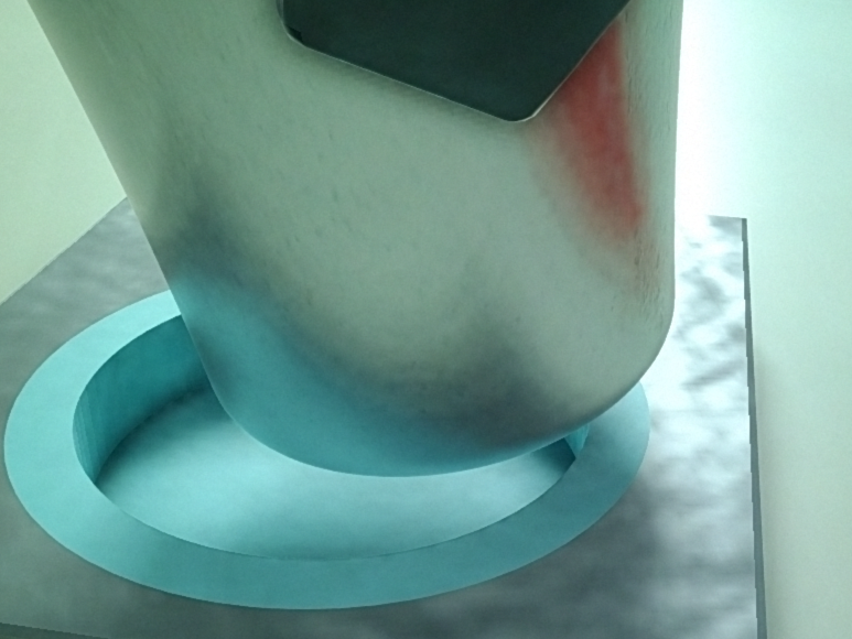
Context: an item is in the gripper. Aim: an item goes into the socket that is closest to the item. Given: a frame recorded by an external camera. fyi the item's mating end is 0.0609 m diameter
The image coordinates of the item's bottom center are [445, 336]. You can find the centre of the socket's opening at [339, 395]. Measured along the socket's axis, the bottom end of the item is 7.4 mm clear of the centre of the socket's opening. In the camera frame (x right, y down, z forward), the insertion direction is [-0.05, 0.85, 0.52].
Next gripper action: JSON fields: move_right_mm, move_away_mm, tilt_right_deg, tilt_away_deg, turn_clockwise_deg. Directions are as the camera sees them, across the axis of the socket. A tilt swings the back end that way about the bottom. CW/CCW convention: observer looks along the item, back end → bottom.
{"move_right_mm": -14.0, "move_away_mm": -2.4, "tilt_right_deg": 10, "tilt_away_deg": 5, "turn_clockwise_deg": 0}
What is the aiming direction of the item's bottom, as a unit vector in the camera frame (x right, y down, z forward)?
[0.12, 0.78, 0.61]
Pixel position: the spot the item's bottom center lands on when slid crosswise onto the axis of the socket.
[337, 346]
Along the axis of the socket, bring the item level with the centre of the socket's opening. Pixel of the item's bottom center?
[445, 384]
